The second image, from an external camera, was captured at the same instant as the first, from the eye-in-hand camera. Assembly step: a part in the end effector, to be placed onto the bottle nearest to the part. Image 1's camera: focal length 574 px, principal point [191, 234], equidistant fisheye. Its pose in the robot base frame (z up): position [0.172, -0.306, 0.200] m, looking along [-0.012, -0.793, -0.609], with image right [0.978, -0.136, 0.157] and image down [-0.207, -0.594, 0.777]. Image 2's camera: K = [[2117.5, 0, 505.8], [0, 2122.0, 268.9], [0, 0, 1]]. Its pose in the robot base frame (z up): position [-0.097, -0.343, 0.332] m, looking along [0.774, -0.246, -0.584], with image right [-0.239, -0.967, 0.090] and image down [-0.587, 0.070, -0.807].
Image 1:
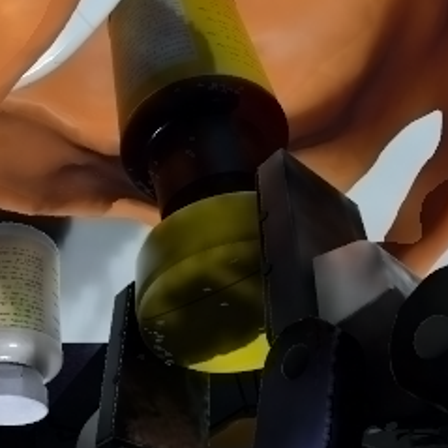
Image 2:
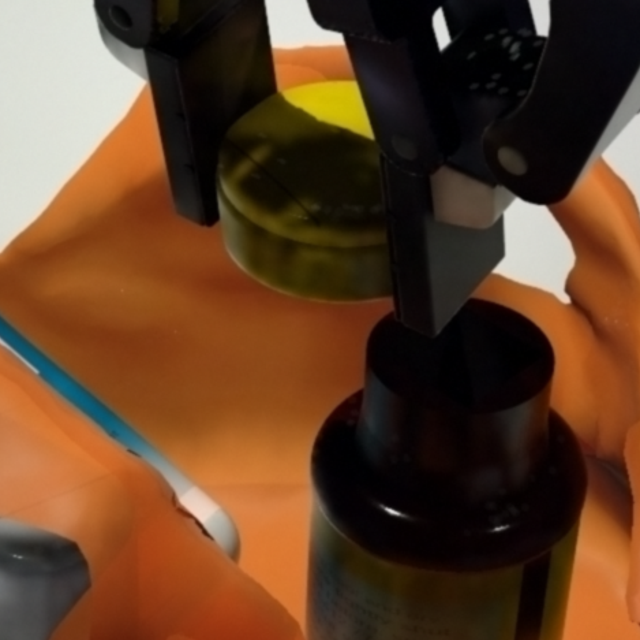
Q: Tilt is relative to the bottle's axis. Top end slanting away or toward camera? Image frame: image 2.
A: toward
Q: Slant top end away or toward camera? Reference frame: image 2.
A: away
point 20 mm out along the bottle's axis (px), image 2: [470, 259]
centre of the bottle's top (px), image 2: [461, 353]
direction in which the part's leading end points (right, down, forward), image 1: [-0.10, -0.75, 0.65]
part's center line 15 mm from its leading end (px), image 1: [247, 325]
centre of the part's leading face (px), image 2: [345, 223]
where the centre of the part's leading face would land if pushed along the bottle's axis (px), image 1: [208, 158]
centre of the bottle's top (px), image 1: [223, 215]
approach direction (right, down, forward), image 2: [-0.09, 0.81, 0.58]
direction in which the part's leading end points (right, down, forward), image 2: [-0.05, 0.77, 0.63]
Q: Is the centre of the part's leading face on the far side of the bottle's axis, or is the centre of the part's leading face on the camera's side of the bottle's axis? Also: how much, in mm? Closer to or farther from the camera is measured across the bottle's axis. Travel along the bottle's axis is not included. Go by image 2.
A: camera's side, 6.7 mm
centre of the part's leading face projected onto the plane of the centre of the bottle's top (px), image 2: [337, 368]
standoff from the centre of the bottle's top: 30.0 mm
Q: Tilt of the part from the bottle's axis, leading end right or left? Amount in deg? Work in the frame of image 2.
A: right, 2°
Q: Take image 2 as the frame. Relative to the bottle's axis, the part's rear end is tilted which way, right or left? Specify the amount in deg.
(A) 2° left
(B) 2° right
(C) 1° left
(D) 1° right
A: A
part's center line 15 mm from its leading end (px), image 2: [345, 148]
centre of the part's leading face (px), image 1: [235, 262]
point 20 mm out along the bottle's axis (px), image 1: [238, 278]
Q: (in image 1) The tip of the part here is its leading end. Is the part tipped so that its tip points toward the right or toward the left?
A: Its tip points toward the right.
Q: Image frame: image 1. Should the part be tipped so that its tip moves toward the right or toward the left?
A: Its tip should move toward the left.
